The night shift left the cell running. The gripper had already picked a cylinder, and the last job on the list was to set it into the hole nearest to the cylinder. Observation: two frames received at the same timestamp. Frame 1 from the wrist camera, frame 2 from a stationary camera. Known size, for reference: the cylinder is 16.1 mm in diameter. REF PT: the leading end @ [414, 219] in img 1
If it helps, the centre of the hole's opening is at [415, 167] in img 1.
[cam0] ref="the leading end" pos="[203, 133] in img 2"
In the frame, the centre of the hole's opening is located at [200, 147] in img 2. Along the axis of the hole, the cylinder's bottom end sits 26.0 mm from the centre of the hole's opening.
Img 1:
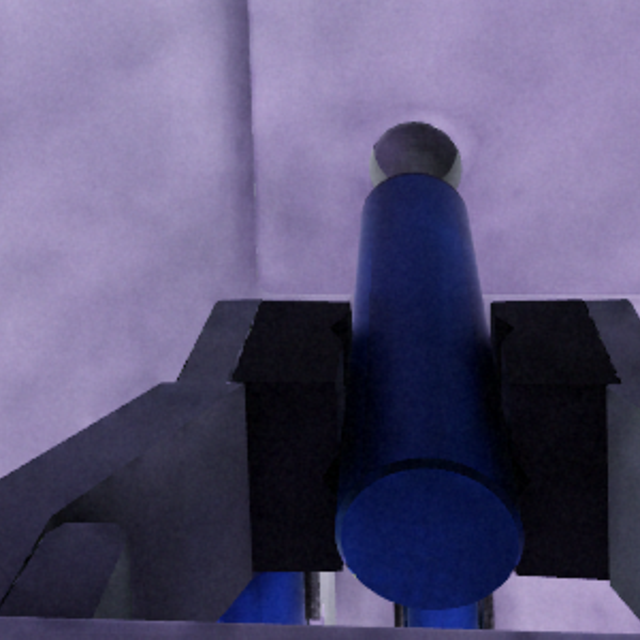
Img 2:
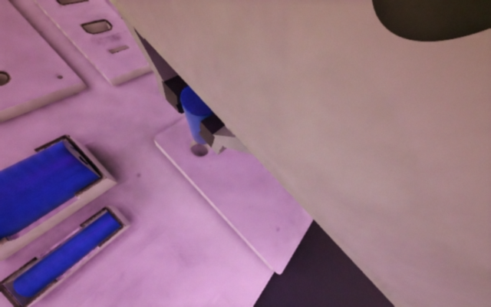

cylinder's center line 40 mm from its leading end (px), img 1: [423, 449]
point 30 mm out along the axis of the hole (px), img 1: [415, 233]
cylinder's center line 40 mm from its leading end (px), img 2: [200, 108]
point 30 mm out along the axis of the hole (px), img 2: [203, 131]
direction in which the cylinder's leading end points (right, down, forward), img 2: [-0.21, 0.20, 0.96]
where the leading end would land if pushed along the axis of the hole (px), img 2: [200, 146]
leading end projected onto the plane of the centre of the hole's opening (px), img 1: [414, 165]
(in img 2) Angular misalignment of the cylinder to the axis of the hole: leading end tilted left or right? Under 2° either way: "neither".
right
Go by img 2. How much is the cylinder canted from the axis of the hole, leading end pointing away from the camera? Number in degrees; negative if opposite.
9
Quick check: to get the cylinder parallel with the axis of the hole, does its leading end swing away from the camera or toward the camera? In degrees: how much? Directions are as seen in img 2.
toward, 9°
